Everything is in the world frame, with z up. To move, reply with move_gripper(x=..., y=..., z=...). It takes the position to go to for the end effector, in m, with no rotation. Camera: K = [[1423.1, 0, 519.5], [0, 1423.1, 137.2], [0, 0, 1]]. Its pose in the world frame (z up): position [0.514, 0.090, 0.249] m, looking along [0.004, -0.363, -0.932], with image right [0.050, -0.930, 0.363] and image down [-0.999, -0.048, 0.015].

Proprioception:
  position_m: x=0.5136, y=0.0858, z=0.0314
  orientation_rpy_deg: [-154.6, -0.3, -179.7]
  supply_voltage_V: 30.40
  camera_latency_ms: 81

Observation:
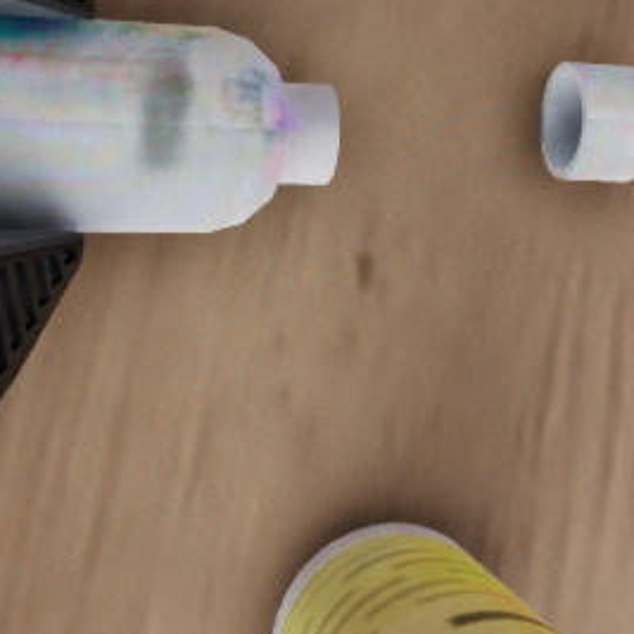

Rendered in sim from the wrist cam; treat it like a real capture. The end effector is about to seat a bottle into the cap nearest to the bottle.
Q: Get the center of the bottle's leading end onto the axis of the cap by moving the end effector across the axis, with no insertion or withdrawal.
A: move_gripper(x=0.5180, y=0.0858, z=0.0274)
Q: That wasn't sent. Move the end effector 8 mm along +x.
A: move_gripper(x=0.5216, y=0.0858, z=0.0314)
